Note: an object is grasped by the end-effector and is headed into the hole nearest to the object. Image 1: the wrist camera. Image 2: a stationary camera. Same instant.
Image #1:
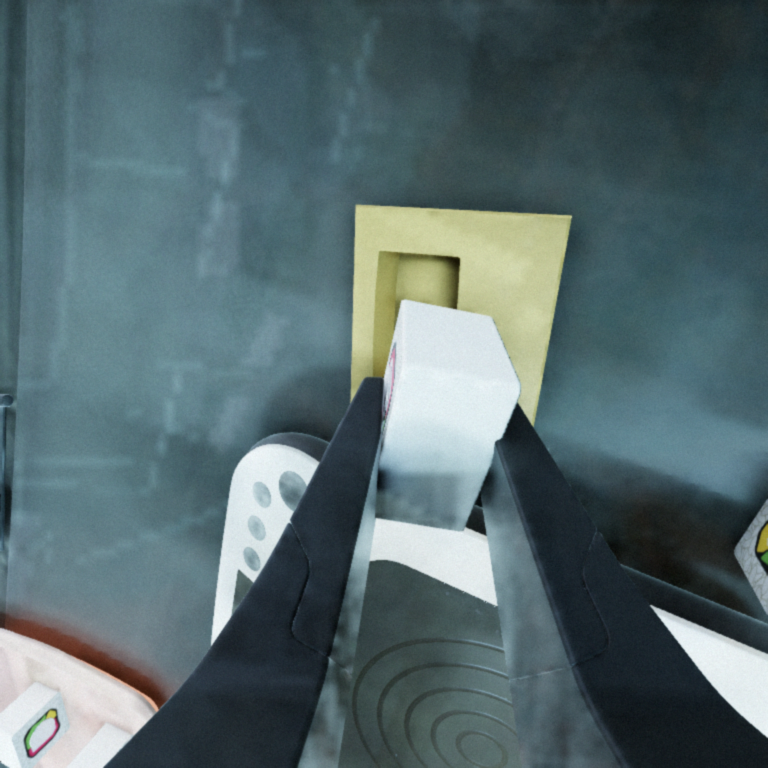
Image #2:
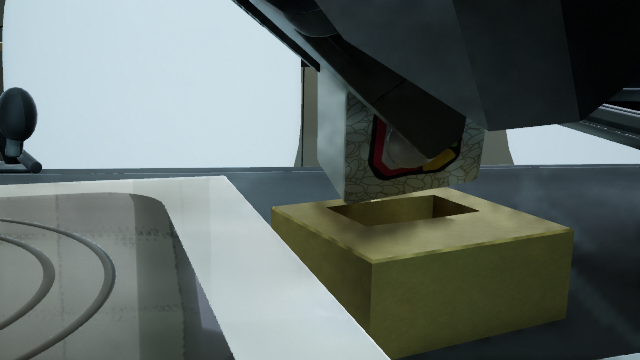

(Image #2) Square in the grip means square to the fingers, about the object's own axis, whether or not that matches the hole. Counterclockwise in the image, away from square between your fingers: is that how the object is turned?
No
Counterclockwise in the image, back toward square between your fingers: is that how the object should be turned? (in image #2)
Yes
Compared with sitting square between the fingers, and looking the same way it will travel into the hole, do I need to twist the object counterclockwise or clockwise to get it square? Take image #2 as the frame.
counterclockwise
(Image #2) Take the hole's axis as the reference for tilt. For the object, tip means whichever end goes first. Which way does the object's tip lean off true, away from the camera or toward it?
Away
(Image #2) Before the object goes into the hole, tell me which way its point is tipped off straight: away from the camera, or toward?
Away
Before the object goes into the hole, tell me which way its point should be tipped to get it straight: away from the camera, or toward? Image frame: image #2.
Toward
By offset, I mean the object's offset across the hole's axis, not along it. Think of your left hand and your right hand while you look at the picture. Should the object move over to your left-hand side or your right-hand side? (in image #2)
It should move over to the right-hand side.
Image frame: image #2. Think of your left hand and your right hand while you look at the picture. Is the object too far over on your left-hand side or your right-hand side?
It's too far over on the left-hand side.
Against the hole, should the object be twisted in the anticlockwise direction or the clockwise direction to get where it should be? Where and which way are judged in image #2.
anticlockwise
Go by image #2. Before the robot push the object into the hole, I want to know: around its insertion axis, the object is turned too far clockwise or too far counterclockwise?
Too far clockwise
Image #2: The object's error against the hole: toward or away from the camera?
Toward
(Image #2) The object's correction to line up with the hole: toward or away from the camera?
Away
